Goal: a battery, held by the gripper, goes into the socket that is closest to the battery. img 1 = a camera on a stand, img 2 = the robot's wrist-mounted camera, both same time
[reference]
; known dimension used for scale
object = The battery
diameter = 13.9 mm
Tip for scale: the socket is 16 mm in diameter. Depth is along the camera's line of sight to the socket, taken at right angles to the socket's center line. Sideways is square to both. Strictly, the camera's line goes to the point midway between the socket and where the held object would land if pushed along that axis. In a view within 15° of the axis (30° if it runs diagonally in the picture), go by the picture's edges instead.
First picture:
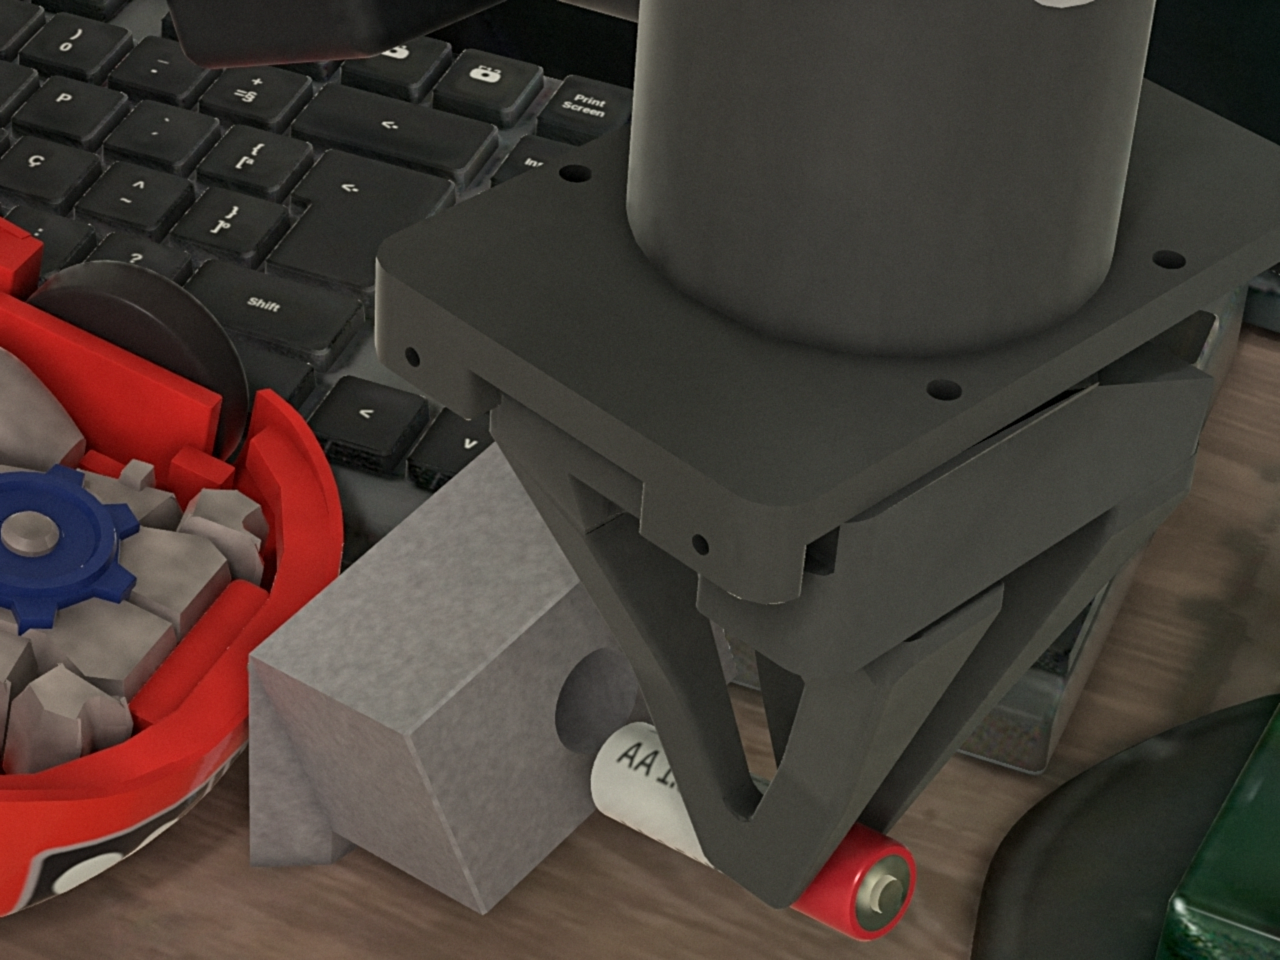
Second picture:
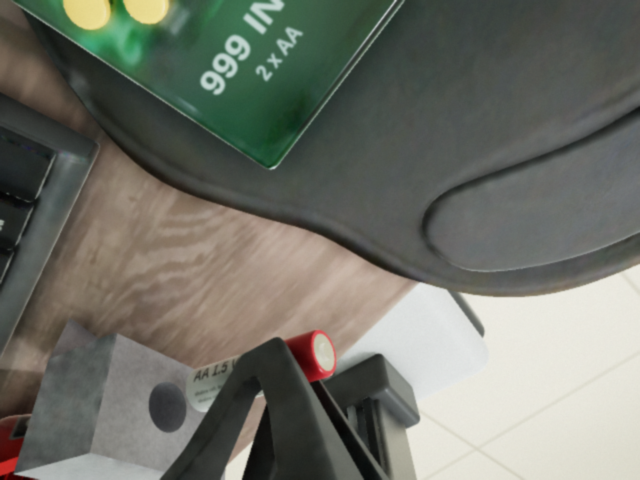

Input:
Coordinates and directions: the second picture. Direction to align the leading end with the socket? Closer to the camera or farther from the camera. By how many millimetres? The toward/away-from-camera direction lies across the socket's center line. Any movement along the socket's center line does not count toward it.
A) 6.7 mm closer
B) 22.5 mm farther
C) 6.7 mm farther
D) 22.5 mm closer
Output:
A

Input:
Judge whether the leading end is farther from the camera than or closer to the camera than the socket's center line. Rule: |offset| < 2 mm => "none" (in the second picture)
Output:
Farther

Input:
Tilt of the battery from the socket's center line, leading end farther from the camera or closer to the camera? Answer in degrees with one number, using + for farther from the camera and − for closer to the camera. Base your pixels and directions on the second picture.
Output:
1

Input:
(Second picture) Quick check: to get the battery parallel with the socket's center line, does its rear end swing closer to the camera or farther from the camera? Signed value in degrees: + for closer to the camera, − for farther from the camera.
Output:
-1

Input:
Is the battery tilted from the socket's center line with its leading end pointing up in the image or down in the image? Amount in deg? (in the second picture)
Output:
0 deg

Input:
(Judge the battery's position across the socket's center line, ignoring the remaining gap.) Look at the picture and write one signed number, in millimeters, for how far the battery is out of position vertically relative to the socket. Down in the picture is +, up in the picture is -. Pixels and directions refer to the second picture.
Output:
-2.0 mm

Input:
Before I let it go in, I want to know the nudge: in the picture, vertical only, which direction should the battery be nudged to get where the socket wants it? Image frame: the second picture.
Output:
Down

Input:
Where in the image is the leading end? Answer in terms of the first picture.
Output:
(623, 767)

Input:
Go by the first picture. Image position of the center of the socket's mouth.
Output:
(596, 700)

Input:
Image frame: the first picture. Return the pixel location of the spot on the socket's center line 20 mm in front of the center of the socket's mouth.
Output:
(696, 748)

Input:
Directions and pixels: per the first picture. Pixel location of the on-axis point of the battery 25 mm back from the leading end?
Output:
(752, 829)

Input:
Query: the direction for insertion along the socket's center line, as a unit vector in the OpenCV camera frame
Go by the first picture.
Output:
[-0.69, -0.29, 0.66]

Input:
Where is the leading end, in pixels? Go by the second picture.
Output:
(200, 390)

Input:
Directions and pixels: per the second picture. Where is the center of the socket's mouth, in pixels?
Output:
(168, 406)

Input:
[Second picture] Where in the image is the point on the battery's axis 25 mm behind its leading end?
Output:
(259, 372)

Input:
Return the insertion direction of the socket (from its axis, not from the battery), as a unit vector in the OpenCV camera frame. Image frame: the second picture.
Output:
[-0.84, 0.35, 0.42]

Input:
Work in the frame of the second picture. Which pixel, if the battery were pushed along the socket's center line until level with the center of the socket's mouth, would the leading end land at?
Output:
(181, 396)

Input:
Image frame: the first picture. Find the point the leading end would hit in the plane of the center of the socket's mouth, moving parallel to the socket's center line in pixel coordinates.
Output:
(582, 747)
